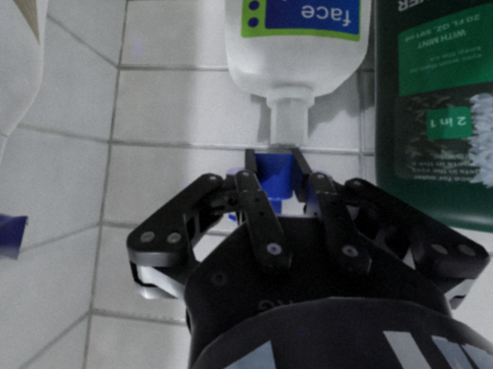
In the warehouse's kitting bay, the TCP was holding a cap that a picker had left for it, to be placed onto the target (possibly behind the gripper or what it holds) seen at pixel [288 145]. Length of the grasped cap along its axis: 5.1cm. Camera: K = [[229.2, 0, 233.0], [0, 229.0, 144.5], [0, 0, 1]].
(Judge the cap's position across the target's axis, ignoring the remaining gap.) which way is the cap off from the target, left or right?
left
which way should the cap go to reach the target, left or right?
right
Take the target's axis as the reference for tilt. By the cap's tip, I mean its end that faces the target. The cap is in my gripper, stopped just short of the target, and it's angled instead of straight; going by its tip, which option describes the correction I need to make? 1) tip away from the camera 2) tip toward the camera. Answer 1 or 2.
1
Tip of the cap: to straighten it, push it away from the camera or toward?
Away
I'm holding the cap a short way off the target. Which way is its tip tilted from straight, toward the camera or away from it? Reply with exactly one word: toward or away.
toward
